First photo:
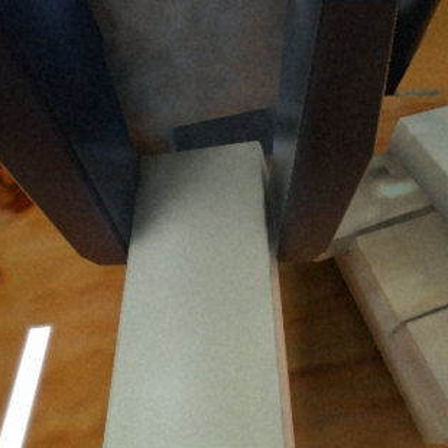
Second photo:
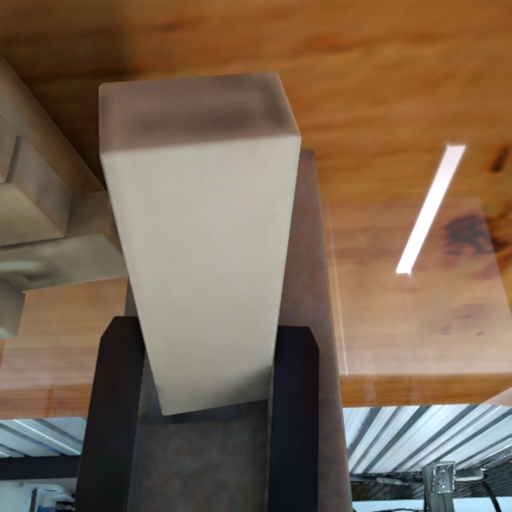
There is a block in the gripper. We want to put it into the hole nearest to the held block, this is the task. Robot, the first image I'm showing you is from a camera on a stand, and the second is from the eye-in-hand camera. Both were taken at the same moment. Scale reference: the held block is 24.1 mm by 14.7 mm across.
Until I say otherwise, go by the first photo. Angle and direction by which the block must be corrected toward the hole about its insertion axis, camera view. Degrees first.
10° clockwise

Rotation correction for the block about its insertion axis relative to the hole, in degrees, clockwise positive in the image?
+10

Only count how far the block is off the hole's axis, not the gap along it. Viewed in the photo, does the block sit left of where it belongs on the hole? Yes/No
Yes

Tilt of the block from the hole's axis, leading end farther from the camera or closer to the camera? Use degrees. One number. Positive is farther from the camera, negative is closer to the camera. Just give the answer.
-9

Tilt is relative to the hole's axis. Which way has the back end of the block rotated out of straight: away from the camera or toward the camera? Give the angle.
Away from the camera, 9°

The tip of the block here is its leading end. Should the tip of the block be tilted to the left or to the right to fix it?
The tip should be tilted to the left.

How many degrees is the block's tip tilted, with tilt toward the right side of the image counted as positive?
13°

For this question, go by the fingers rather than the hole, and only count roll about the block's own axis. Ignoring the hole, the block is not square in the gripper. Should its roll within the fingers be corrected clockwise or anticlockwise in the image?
Clockwise

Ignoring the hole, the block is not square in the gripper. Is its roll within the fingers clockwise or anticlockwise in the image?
Anticlockwise
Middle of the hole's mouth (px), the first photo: (229, 141)
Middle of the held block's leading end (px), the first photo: (208, 164)
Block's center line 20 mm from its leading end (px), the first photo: (207, 261)
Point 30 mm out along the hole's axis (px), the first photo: (271, 271)
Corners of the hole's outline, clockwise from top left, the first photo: (164, 129), (285, 103), (281, 151), (179, 176)
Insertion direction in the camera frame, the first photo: [-0.27, -0.71, 0.65]
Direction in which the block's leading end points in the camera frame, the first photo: [-0.06, -0.84, 0.53]
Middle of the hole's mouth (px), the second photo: (193, 388)
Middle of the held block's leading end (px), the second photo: (211, 378)
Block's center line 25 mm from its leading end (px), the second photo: (208, 321)
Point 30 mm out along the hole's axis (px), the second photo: (150, 347)
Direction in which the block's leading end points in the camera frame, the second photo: [-0.04, 0.63, 0.78]
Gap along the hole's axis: 4.3 mm
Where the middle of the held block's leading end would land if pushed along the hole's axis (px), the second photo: (216, 383)
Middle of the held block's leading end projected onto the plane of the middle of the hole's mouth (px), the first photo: (205, 149)

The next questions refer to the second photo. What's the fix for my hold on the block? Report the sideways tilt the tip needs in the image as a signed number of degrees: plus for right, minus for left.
12°

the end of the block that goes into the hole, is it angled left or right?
left

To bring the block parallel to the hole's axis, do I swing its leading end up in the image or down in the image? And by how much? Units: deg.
10° up
